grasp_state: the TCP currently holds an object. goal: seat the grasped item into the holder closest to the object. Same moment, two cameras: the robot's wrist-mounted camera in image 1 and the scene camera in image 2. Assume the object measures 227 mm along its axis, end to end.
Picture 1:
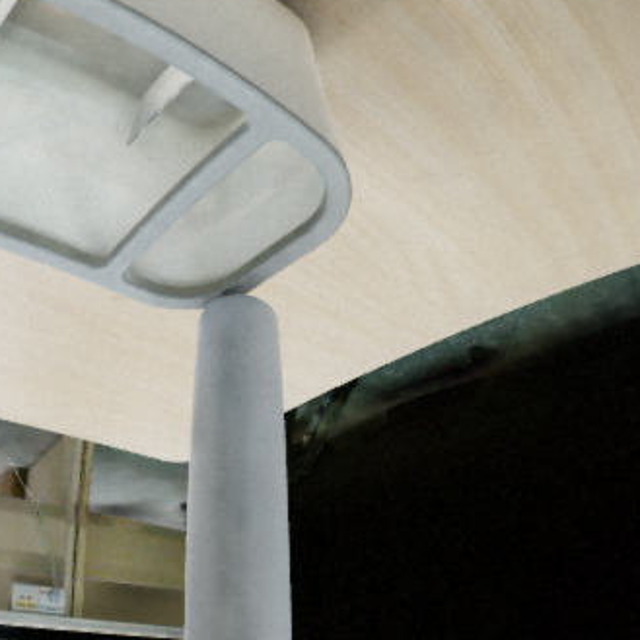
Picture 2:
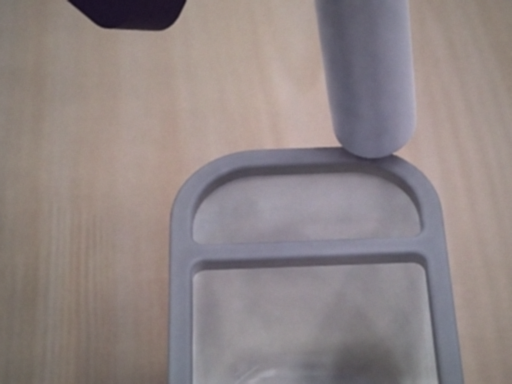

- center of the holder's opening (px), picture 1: [227, 238]
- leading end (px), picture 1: [238, 320]
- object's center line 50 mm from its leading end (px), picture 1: [237, 457]
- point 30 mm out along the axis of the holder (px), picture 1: [224, 322]
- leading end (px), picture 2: [374, 126]
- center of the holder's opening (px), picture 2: [305, 200]
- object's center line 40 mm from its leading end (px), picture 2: [365, 39]
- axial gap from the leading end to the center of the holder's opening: 5.0 mm
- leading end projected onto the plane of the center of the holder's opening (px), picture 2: [374, 137]
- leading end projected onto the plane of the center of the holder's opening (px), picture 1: [238, 308]
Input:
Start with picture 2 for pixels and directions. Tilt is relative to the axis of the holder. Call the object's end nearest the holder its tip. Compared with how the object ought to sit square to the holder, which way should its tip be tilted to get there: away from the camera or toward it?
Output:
Toward it
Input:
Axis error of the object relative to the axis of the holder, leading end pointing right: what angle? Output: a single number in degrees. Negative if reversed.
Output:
5.3
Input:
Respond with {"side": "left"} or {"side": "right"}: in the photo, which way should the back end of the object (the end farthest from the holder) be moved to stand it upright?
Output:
{"side": "right"}
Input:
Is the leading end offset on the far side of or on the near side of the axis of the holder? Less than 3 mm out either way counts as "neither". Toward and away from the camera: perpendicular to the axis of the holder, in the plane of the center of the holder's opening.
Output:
far side
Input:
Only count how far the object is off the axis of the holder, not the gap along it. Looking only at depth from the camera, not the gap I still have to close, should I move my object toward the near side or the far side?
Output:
Toward the near side.
